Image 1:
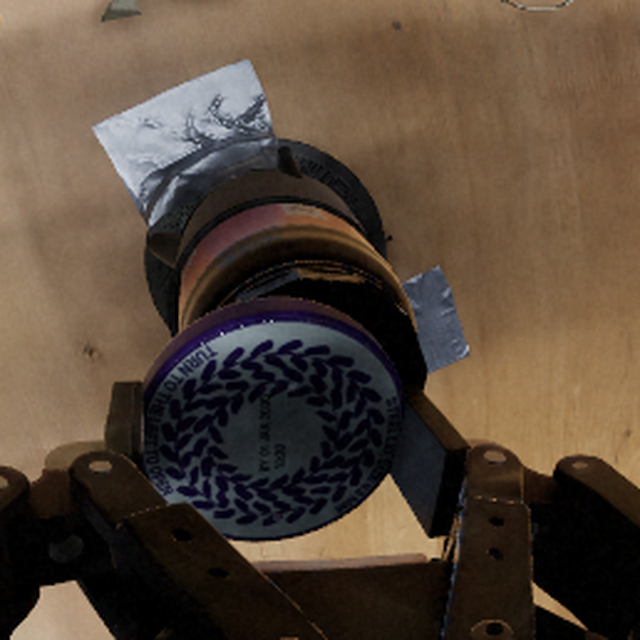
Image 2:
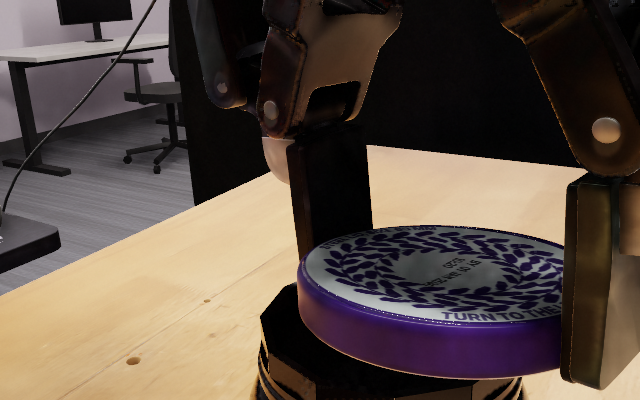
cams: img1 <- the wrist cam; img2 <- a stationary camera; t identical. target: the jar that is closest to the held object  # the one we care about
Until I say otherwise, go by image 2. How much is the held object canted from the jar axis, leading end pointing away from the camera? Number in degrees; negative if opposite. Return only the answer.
-6.3
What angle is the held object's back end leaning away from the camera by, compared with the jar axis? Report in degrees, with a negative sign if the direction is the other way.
6.3
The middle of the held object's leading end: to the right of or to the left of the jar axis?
Right
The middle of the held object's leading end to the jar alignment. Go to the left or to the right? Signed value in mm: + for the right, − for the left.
-12.9
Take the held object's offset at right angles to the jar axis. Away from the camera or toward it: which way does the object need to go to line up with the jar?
away
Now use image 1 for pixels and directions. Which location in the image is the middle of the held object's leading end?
(268, 418)
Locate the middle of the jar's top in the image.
(314, 391)
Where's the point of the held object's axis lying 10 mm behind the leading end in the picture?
(274, 441)
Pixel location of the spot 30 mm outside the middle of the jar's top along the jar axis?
(336, 451)
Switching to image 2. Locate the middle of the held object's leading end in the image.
(446, 306)
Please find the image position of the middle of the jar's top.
(388, 315)
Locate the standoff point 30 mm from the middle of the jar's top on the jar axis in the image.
(388, 193)
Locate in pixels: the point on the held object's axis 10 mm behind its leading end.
(447, 263)
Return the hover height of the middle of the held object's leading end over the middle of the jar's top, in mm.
4.8 mm
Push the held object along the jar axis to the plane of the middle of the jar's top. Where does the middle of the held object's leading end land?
(445, 324)
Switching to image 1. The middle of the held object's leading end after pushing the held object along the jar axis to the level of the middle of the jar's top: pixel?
(266, 410)
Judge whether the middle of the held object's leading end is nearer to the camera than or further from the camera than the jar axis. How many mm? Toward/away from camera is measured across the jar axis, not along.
Further, 1.3 mm
